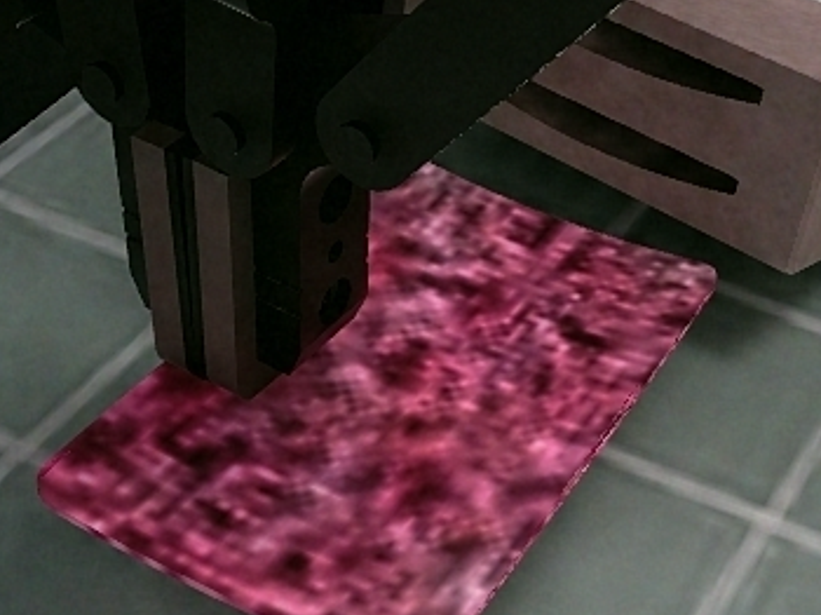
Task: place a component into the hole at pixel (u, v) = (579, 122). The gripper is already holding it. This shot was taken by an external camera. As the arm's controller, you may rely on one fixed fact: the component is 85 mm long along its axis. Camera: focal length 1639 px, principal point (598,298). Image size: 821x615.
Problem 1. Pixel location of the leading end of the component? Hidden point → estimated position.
(557,215)

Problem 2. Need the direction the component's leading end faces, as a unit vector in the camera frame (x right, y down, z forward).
[0.44, -0.53, 0.73]

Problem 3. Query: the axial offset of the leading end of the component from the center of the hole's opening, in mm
6.0 mm

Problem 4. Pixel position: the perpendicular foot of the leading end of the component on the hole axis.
(555,130)

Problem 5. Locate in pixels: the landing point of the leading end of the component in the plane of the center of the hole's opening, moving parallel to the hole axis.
(580,206)

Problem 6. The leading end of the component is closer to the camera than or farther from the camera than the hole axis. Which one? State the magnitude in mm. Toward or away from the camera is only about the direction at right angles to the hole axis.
farther, 4.9 mm

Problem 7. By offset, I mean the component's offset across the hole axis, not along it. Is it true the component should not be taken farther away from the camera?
Yes

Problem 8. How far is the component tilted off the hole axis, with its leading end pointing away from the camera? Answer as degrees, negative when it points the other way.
1

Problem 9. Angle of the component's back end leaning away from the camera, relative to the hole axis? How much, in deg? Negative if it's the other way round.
-1

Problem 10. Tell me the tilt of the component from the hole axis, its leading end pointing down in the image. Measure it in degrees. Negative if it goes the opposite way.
-18

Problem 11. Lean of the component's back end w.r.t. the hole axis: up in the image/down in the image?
down

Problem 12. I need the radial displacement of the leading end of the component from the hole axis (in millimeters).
13.1 mm
